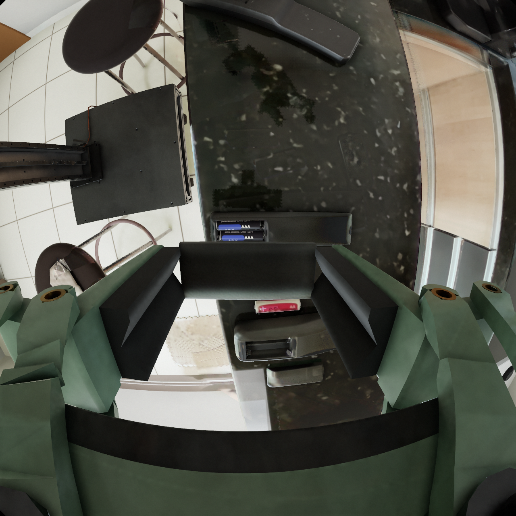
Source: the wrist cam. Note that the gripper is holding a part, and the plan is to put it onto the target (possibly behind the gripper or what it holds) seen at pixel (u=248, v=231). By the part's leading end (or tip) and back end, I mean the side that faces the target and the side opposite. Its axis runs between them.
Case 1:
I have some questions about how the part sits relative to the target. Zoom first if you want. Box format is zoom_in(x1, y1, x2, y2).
zoom_in(150, 160, 380, 390)
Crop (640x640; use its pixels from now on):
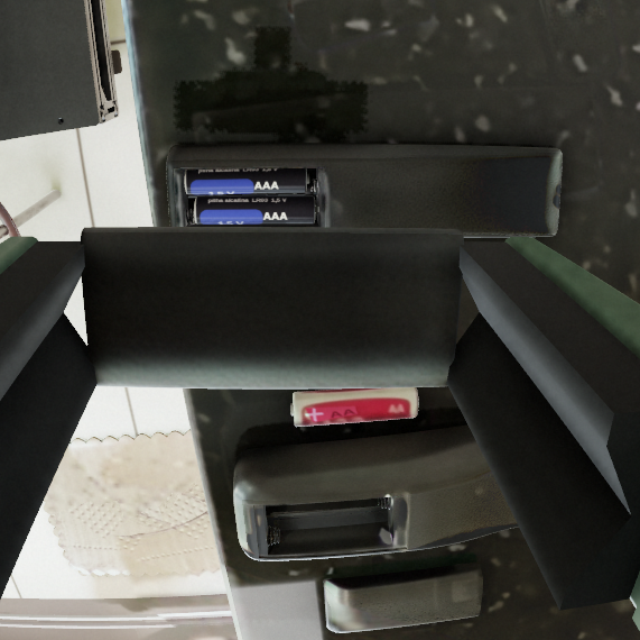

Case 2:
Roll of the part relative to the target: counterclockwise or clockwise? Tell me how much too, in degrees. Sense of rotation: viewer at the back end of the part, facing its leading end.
Clockwise, 1°

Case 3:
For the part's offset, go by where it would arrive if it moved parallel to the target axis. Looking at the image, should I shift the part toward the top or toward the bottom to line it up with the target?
Shift it toward the bottom of the image.

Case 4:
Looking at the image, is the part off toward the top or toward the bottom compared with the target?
It's off toward the top of the image.
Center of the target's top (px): (273, 198)
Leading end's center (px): (272, 309)
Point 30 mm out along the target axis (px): (274, 218)
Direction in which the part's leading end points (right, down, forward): [-0.04, -0.30, 0.95]

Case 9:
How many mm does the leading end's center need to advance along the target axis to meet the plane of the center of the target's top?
Can't tell exactly when looking along the axis: roughly 130 to 155 mm. A side view would settle it.
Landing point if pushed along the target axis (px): (270, 156)
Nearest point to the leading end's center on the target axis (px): (279, 400)
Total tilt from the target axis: 1°
